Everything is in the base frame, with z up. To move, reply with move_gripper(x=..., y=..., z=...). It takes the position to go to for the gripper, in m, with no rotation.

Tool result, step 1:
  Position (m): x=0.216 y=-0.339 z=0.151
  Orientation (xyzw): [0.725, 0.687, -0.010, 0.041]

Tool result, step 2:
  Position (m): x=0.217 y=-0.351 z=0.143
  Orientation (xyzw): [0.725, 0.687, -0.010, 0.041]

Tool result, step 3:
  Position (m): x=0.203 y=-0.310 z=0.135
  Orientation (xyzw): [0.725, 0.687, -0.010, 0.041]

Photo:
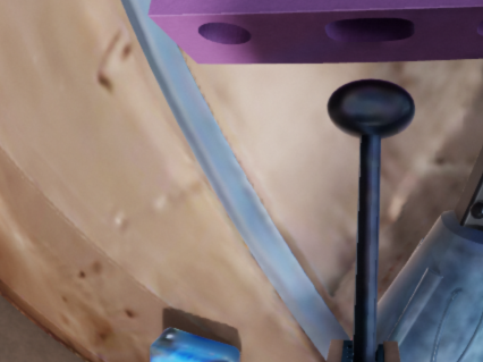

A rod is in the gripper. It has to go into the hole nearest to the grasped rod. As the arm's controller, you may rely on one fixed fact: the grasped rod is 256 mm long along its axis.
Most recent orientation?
[0.725, 0.687, -0.010, 0.041]

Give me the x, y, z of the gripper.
x=0.203 y=-0.310 z=0.135

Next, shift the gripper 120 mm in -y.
move_gripper(x=0.203, y=-0.430, z=0.135)
